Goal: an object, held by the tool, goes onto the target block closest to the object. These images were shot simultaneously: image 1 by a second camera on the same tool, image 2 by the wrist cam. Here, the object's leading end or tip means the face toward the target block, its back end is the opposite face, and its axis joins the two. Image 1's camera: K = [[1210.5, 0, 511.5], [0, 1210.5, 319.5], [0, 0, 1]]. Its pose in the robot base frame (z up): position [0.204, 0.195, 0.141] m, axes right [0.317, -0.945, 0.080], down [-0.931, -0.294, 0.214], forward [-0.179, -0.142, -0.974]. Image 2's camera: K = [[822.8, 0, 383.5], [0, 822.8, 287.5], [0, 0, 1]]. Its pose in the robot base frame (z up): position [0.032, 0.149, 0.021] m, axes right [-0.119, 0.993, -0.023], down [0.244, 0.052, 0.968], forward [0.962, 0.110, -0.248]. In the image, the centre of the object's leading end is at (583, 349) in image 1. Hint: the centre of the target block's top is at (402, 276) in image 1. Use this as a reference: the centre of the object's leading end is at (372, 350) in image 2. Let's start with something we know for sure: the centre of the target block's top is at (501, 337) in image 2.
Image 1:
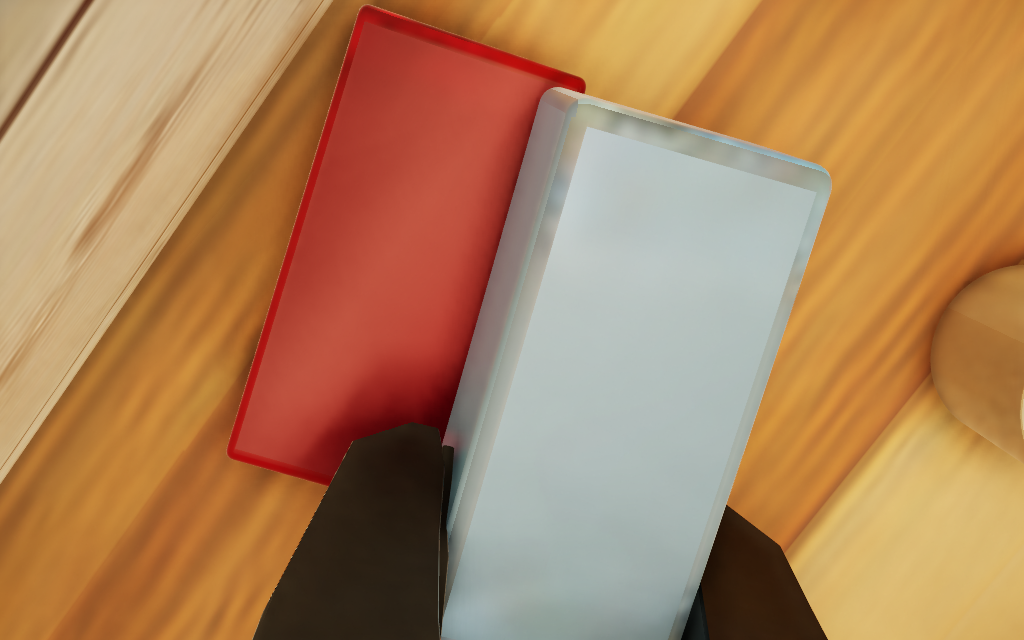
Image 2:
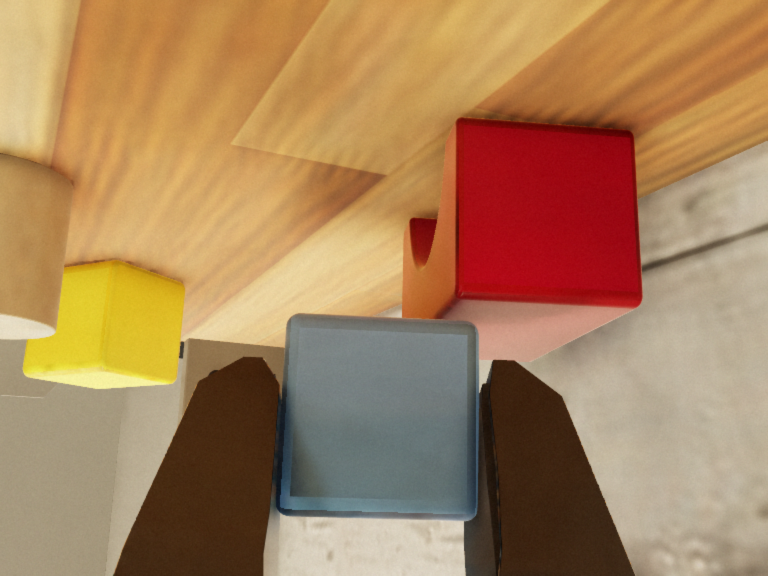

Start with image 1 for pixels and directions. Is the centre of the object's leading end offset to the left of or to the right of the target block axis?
right
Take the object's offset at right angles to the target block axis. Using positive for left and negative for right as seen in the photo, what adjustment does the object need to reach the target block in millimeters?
+22.4 mm
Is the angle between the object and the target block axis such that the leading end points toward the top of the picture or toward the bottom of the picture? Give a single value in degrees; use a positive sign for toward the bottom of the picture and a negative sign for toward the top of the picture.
0
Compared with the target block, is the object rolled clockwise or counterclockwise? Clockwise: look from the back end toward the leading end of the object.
counterclockwise
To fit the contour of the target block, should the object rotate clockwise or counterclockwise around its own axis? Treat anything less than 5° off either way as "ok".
ok
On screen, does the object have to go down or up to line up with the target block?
Up
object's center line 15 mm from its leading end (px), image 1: (602, 381)
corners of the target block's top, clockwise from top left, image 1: (357, 3), (591, 84), (442, 523), (220, 460)
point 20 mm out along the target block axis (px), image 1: (400, 309)
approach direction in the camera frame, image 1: [-0.08, -0.21, 0.97]
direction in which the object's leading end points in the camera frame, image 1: [-0.09, -0.22, 0.97]
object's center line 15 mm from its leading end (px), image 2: (369, 435)
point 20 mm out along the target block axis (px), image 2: (502, 447)
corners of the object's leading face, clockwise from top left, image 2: (286, 309), (480, 318), (428, 378), (298, 372)
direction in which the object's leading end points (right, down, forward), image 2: [0.03, -0.97, 0.26]
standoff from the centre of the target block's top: 3.8 mm
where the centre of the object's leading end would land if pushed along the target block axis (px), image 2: (372, 330)
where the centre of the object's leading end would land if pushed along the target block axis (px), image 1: (579, 342)
